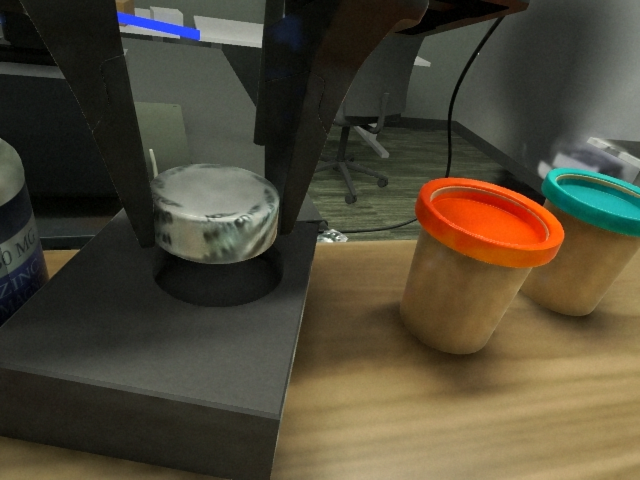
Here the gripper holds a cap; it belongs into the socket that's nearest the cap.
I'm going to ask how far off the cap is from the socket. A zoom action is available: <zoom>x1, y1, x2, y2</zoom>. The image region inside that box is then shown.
<zoom>90, 130, 360, 400</zoom>
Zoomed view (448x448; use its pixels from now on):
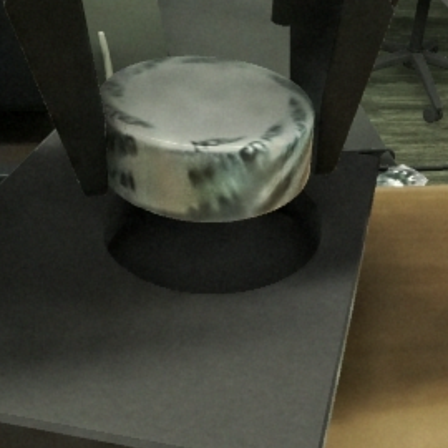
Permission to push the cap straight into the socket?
Not yet. Move the cap 1.8 mm right and 2.2 mm towards the camera. Then slide it straight in.
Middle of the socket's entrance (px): (215, 219)
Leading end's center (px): (208, 170)
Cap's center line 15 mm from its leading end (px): (211, 101)
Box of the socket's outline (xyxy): [100, 161, 322, 294]
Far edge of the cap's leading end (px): (209, 125)
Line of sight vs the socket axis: 52.7°
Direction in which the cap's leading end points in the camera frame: [-0.16, 0.84, 0.51]
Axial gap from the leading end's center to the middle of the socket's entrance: 10.3 mm
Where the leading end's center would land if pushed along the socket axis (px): (207, 213)
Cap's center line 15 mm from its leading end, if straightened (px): (209, 102)
